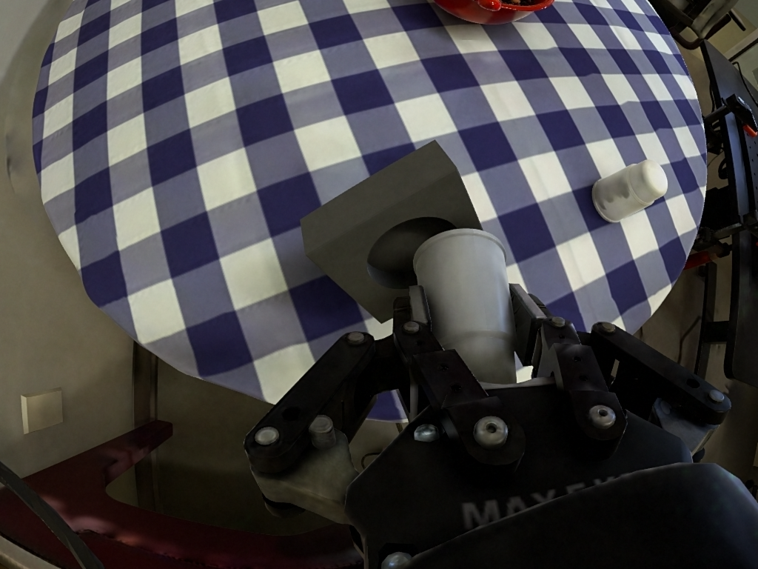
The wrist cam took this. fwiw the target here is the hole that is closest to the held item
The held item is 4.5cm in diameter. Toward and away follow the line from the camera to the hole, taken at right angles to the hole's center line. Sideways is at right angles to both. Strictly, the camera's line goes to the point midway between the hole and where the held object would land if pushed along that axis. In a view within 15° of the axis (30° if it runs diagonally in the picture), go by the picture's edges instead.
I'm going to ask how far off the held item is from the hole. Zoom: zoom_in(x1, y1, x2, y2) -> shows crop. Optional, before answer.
zoom_in(270, 170, 530, 430)
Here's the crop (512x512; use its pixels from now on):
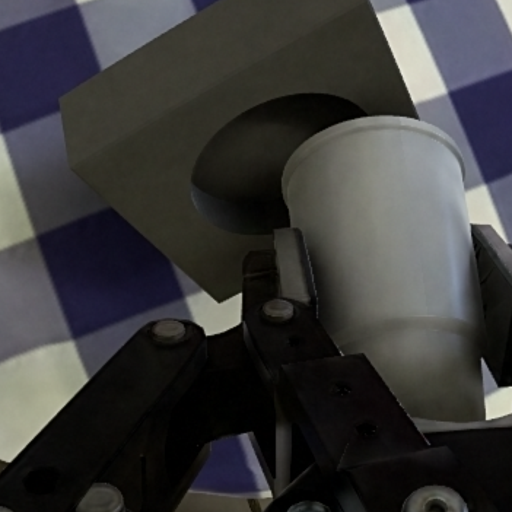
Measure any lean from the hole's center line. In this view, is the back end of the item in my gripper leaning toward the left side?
Yes
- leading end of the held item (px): (373, 178)
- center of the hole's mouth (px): (286, 170)
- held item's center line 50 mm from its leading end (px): (397, 367)
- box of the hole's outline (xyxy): [190, 92, 377, 235]
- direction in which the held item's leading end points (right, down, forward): [0.01, -0.82, 0.57]
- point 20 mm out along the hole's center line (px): (313, 230)
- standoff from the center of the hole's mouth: 8.8 mm
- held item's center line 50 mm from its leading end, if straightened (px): (461, 348)
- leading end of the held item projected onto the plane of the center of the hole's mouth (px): (360, 153)
